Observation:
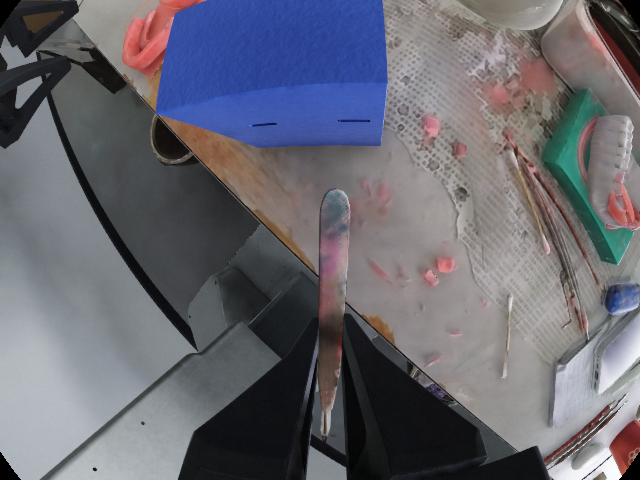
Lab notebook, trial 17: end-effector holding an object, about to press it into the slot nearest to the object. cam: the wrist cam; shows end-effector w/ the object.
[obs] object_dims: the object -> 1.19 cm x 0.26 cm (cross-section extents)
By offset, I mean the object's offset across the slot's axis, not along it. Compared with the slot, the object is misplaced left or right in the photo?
Left

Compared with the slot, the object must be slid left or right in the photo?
Right

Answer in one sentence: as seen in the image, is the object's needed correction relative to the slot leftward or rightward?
Its needed correction is rightward.

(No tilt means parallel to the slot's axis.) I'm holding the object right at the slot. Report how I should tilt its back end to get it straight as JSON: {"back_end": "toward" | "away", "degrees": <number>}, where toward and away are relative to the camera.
{"back_end": "away", "degrees": 2}

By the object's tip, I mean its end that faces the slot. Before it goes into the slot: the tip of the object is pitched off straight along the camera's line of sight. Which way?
Away from the lens
